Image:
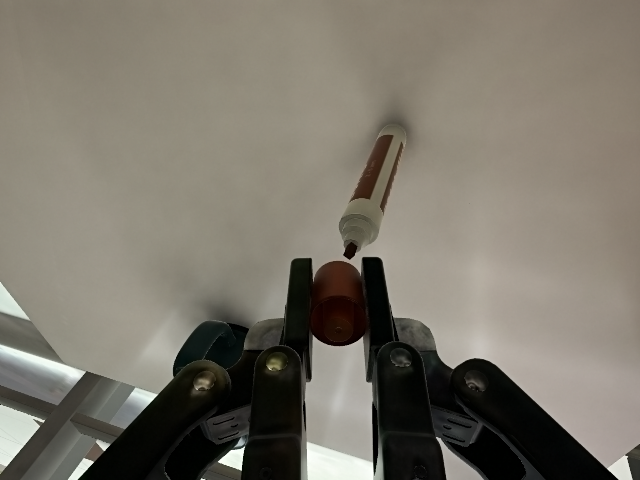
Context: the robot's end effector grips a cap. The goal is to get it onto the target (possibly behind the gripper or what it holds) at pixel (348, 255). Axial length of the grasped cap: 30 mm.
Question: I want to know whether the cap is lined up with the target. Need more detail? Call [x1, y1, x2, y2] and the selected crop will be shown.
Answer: [260, 200, 400, 340]
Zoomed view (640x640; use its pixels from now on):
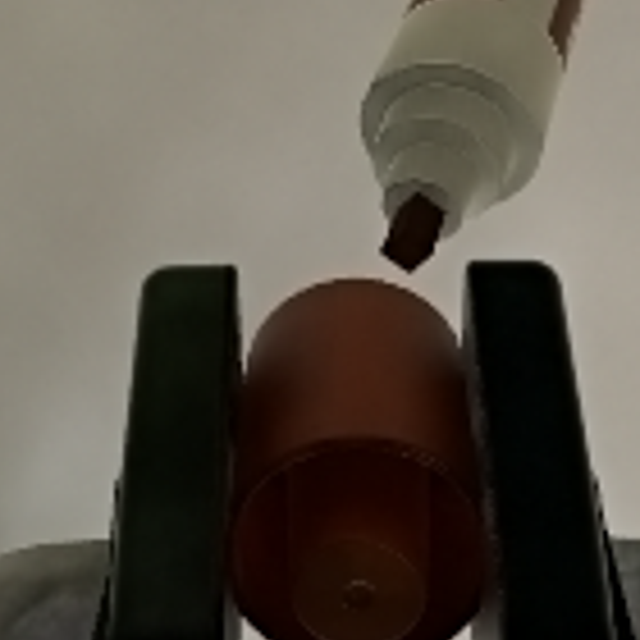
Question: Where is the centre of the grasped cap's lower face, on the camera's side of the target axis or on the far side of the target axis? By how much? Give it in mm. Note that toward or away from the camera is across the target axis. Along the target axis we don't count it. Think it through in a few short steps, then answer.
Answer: Leading end at [355, 374], target at [405, 255]
Gap along the axis ≈ 15.1 mm
Pushed straight on, it lands at [400, 254]
Its miss has a component of 0.7 px away from the camera
Scale that way ≈ 8.07 px/mm
Offset = 0.7 / 8.07 = 0.1 mm
Final answer: 0.1 mm to the far side
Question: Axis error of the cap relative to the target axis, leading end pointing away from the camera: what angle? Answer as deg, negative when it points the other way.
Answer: 21
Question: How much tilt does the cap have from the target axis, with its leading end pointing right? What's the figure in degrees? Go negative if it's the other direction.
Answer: -10
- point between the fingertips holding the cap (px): [352, 345]
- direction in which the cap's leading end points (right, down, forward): [0.03, -0.40, 0.92]
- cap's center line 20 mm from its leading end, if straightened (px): [284, 562]
